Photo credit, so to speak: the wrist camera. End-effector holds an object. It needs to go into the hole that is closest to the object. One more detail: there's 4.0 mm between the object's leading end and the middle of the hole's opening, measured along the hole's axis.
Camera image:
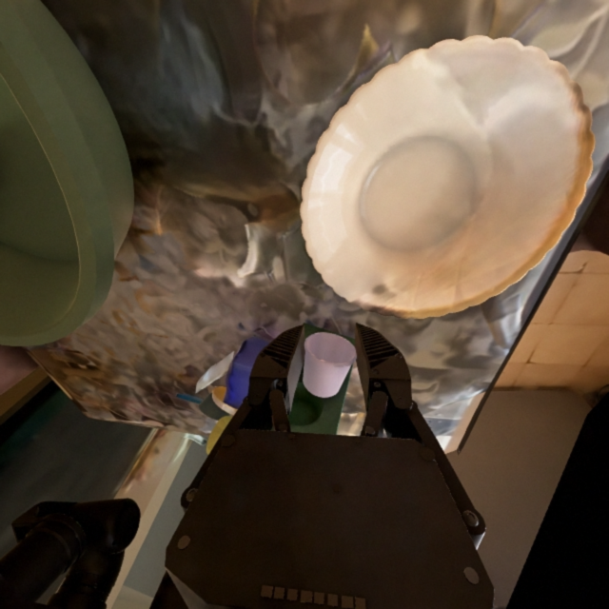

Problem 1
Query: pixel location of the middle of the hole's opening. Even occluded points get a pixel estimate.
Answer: [299, 402]
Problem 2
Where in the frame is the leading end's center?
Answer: [320, 384]
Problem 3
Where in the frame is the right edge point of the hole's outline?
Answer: [323, 408]
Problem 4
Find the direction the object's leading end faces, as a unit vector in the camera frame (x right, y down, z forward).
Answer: [-0.18, 0.88, 0.44]
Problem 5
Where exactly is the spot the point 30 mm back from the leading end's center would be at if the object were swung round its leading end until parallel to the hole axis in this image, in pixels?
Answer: [327, 359]
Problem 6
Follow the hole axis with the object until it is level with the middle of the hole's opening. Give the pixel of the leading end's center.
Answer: [319, 387]
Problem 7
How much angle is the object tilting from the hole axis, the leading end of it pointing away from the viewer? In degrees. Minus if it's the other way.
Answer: -10
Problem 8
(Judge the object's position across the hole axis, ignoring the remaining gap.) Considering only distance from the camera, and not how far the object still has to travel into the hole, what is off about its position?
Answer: It is too far from the camera
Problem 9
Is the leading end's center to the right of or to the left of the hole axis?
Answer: right
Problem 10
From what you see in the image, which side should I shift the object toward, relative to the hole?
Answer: The left
